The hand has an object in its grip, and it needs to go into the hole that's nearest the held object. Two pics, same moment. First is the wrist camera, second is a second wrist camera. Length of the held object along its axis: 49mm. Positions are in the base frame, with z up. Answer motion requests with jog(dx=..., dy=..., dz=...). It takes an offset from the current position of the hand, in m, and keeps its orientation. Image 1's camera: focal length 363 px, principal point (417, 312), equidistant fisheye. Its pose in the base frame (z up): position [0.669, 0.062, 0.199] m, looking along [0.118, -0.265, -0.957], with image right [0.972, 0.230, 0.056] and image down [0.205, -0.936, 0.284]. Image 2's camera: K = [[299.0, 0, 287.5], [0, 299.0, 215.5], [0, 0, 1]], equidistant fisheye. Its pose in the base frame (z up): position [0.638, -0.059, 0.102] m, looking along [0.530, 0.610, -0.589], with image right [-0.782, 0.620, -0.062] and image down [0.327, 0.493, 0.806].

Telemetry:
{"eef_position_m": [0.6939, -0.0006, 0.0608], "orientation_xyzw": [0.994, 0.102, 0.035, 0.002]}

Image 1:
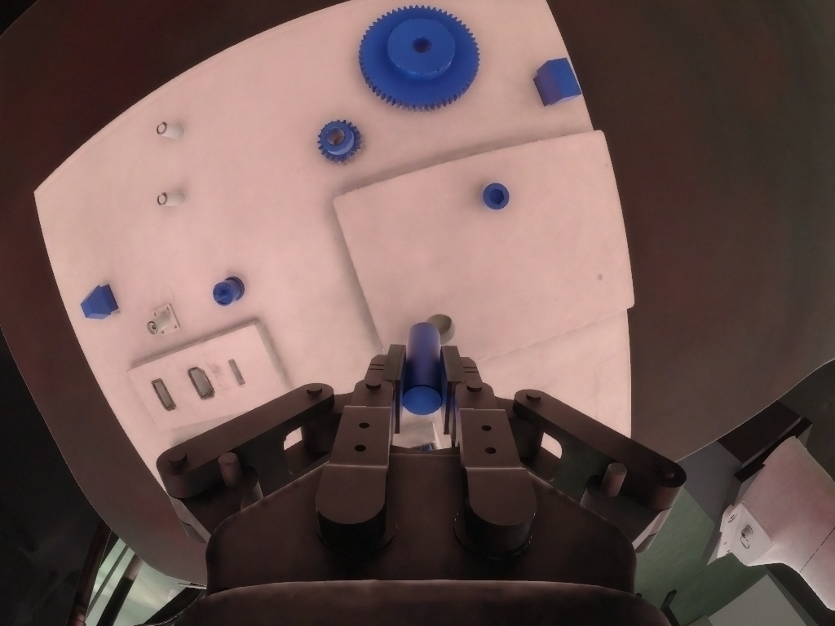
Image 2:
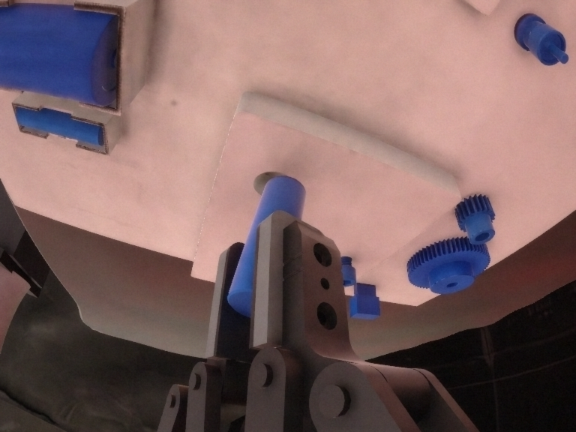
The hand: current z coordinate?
0.0608
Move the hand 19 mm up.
jog(dx=0.0000, dy=0.0000, dz=0.0190)
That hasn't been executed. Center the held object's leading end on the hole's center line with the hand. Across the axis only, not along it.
jog(dx=0.0085, dy=0.0020, dz=0.0000)
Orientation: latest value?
[0.994, 0.102, 0.035, 0.002]
